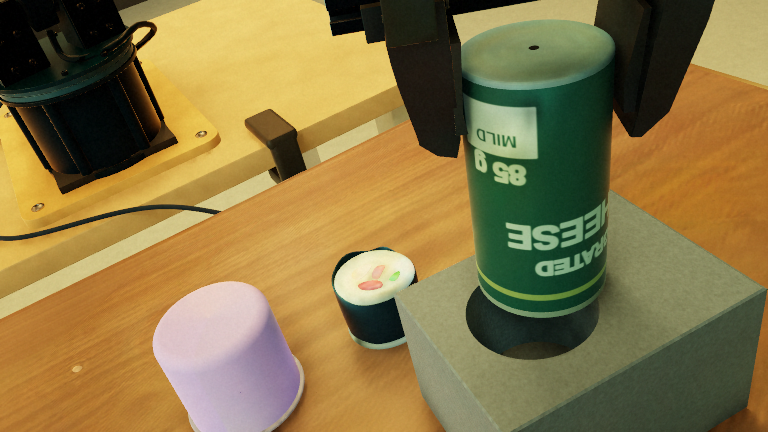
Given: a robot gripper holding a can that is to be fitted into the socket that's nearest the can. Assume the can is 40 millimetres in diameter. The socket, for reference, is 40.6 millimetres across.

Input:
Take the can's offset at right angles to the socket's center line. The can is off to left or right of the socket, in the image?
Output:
Right
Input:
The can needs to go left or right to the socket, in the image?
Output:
Left
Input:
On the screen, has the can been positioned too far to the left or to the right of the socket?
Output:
It has been positioned too far to the right.
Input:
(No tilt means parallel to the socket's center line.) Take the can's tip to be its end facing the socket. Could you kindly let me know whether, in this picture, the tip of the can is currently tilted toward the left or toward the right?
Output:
The tip is tilted toward the left.
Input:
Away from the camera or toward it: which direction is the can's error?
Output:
Away from the camera.
